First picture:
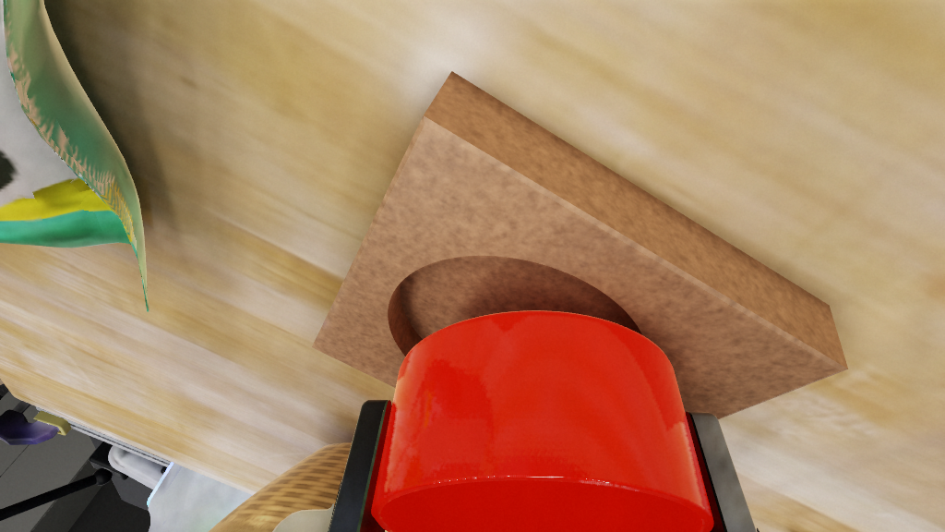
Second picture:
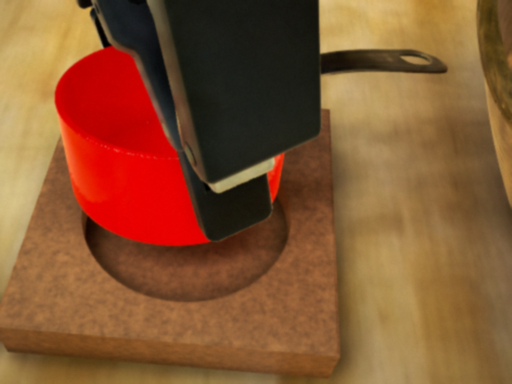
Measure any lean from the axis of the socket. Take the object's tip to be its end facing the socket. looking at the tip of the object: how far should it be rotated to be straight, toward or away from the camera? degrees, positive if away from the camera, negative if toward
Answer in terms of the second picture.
+12.3°
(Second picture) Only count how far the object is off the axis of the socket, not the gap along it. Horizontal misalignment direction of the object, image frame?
left
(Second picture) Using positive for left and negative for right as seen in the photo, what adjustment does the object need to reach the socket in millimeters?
-4 mm
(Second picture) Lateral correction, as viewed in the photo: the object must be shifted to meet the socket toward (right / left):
Right
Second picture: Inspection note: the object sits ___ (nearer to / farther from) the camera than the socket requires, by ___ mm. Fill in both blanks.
Farther from, 7 mm
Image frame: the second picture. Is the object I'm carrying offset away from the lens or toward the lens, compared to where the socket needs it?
It's offset away from the lens.
